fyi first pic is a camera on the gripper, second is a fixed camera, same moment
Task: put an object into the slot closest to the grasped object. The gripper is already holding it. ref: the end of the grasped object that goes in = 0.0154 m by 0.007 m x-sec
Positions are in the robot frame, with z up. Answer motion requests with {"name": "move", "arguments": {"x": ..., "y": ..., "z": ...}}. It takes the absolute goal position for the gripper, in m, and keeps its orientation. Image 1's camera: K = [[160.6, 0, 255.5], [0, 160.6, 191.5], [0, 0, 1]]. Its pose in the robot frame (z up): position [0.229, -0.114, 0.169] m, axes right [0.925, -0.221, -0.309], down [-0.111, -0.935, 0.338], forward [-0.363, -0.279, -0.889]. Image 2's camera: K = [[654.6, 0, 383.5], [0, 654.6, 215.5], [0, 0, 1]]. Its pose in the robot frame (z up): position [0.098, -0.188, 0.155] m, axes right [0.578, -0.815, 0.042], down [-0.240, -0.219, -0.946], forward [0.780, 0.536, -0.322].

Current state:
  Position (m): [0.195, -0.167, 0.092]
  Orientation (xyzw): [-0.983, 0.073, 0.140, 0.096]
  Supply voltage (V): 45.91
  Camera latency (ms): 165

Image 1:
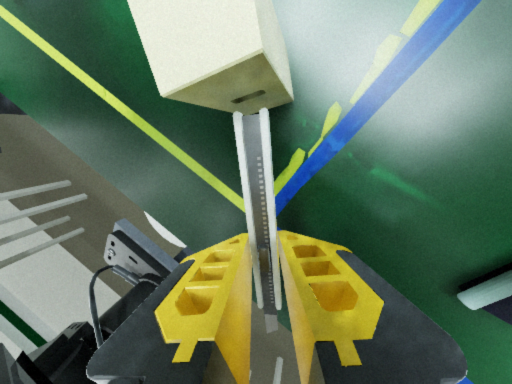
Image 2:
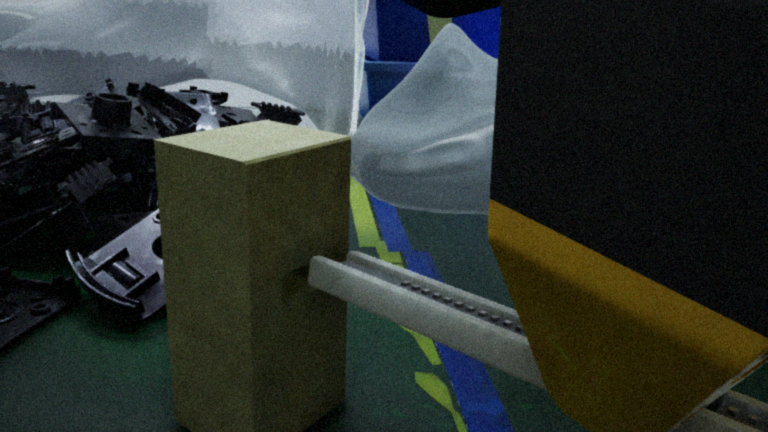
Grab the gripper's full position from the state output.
[0.195, -0.167, 0.092]

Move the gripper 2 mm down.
{"name": "move", "arguments": {"x": 0.195, "y": -0.167, "z": 0.090}}
